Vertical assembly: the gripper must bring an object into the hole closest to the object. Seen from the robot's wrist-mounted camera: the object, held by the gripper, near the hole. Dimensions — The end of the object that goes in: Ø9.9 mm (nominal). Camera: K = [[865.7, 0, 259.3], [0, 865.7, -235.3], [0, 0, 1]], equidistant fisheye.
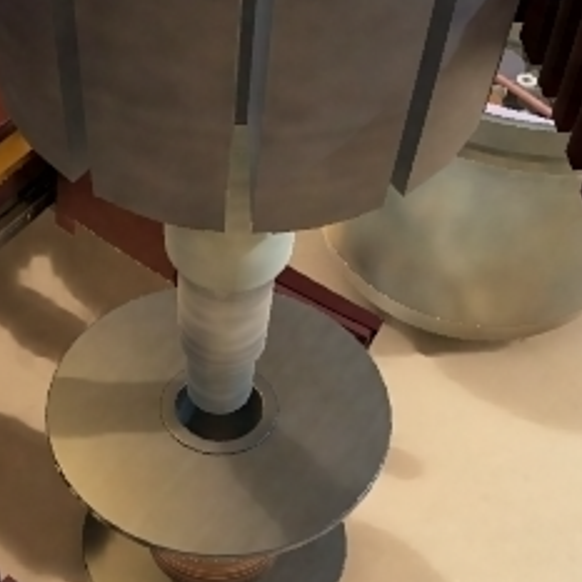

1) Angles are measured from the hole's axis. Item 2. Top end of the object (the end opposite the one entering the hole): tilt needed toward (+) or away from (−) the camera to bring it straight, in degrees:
-8°
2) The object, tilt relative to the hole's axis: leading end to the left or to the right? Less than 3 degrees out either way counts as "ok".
ok
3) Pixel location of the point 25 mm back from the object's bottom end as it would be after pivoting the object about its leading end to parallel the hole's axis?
(221, 297)
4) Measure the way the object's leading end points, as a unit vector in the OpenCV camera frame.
[-0.06, 0.91, 0.42]
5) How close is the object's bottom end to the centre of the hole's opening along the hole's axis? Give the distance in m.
0.006 m
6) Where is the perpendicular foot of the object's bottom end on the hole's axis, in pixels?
(219, 389)
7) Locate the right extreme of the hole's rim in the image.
(262, 407)
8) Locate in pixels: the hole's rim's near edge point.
(218, 440)
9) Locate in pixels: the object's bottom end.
(218, 388)
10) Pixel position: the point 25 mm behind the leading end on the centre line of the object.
(223, 317)
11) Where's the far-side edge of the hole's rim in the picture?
(220, 372)
